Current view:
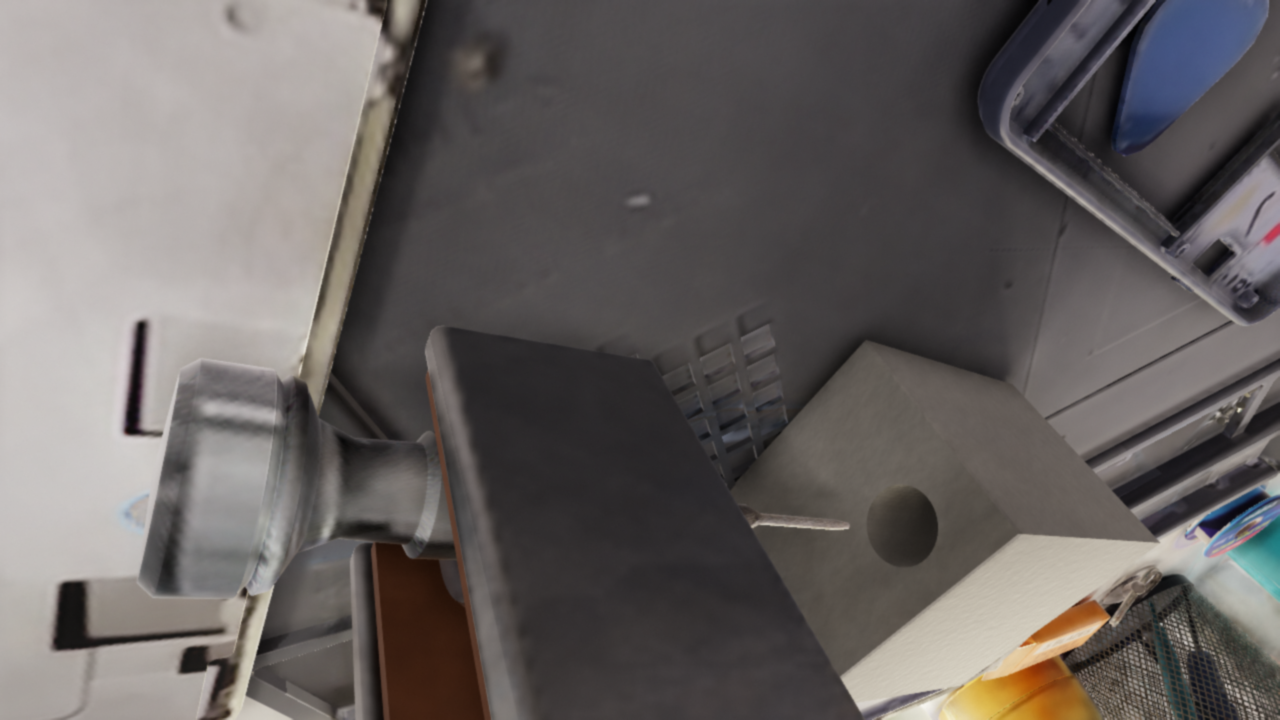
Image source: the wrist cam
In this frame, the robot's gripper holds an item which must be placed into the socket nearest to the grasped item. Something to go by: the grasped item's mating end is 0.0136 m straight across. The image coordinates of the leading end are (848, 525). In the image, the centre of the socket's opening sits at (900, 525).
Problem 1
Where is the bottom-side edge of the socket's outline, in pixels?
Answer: (901, 567)
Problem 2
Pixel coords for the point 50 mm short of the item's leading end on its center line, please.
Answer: (559, 502)
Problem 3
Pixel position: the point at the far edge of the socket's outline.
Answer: (866, 523)
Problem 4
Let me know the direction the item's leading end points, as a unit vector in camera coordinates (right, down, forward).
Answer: [0.84, 0.17, 0.51]
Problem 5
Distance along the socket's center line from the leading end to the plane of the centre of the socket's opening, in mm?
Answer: 21.4 mm
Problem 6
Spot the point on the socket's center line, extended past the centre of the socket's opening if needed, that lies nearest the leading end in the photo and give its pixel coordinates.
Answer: (824, 520)
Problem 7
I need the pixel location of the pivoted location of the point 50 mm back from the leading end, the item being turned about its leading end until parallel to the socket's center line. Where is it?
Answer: (583, 509)
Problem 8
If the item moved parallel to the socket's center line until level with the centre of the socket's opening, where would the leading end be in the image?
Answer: (925, 530)
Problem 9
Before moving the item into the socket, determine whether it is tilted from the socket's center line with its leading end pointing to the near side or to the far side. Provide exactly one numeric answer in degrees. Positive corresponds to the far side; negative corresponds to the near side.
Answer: -7
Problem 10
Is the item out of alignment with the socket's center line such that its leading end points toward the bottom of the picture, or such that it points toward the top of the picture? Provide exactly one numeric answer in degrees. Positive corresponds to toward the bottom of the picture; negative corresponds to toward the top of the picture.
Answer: 1
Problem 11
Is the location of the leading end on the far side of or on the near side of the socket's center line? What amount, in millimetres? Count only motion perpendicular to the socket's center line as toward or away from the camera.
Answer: Near side, 4.7 mm
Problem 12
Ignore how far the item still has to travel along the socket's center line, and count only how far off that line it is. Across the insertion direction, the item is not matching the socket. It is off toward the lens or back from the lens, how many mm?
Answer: Toward the lens, 4.7 mm.
